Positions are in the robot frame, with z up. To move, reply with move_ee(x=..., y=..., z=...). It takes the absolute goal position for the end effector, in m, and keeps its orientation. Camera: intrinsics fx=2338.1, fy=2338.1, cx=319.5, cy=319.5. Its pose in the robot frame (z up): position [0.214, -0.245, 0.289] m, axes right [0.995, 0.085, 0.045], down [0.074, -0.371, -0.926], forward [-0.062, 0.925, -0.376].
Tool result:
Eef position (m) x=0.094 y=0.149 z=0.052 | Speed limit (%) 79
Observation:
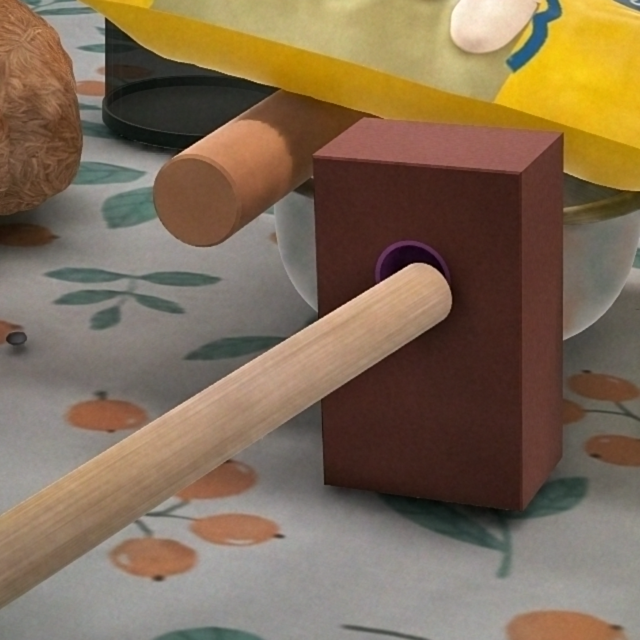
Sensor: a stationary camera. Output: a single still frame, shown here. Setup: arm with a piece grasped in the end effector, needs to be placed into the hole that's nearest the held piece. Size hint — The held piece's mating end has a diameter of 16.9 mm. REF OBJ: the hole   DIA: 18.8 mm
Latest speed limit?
79%
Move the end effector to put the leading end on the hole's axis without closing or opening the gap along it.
move_ee(x=0.089, y=0.151, z=0.053)
